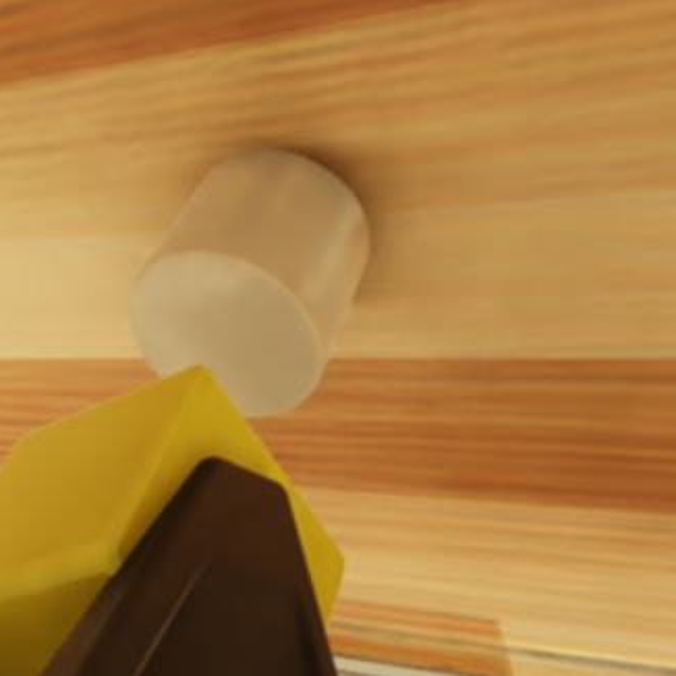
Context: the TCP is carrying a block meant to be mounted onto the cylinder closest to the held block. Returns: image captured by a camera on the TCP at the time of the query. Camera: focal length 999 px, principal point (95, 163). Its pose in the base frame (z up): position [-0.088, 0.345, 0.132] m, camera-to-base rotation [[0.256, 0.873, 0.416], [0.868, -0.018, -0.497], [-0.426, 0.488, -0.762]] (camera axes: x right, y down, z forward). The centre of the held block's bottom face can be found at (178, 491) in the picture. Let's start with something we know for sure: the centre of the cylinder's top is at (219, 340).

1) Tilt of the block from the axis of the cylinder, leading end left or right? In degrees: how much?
Left, 1°
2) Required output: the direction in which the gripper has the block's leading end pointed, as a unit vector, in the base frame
[0.08, -0.06, -0.99]
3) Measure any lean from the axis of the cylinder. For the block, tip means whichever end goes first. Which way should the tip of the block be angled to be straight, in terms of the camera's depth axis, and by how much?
Toward the camera, 6°
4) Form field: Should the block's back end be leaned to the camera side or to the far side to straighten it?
The back end should be leaned 6° to the far side.
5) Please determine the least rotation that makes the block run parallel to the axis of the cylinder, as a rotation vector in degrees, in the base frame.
[4, 5, 0]
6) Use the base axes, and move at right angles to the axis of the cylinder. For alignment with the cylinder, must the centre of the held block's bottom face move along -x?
Yes
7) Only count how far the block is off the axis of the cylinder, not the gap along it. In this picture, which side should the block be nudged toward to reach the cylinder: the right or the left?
It should be nudged toward the left.
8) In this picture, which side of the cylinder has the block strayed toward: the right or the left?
It has strayed toward the right.
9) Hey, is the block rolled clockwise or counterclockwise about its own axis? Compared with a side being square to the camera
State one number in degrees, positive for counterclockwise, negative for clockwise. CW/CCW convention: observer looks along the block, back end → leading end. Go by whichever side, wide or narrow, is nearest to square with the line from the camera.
-35
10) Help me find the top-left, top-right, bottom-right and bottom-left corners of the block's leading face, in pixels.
(22, 430), (203, 355), (350, 559), (156, 606)
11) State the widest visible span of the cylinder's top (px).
210 px
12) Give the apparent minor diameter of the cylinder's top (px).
148 px
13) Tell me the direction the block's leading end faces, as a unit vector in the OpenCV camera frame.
[0.39, -0.41, 0.82]
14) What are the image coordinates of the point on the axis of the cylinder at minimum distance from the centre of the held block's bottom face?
(148, 474)
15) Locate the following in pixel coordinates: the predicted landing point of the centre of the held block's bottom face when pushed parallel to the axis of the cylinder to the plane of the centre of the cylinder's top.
(245, 354)
